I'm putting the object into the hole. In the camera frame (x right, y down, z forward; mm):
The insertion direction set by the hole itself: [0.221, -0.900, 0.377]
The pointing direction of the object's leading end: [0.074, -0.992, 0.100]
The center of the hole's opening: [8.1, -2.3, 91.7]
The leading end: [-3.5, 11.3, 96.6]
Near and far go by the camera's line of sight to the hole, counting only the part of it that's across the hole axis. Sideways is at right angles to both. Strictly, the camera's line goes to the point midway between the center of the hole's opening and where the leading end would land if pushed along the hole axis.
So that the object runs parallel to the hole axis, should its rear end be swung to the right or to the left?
Left
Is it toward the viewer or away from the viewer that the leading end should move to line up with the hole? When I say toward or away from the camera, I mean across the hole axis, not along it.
Toward
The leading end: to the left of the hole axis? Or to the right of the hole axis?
Left
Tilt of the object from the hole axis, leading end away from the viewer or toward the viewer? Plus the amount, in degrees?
Toward, 17 degrees
